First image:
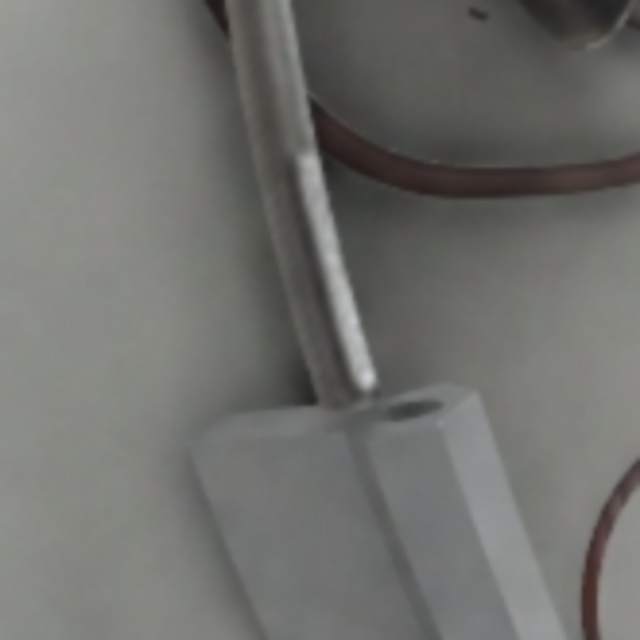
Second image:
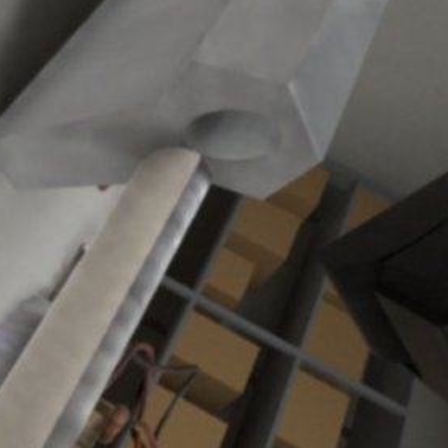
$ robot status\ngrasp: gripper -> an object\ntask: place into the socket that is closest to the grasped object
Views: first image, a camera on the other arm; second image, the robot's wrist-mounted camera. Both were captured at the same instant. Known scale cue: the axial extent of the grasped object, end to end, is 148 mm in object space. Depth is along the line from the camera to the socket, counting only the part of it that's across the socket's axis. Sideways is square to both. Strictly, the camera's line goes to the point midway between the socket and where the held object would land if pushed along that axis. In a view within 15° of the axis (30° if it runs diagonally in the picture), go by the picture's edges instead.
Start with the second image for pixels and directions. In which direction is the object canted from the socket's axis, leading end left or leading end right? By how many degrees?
Left, 1 deg

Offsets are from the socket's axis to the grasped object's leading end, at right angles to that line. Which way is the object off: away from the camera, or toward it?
away

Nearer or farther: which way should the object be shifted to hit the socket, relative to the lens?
Nearer
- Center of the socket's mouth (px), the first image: [407, 410]
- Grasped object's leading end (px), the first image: [354, 415]
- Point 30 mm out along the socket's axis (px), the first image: [343, 182]
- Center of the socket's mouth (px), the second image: [230, 135]
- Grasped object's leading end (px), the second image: [178, 160]
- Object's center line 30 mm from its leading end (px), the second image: [55, 374]
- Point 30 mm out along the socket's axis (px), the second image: [104, 365]
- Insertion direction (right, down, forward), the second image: [0.45, -0.72, 0.53]
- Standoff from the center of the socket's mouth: 0.7 mm
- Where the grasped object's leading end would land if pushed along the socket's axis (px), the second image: [180, 156]
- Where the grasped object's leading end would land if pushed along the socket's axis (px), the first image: [356, 420]
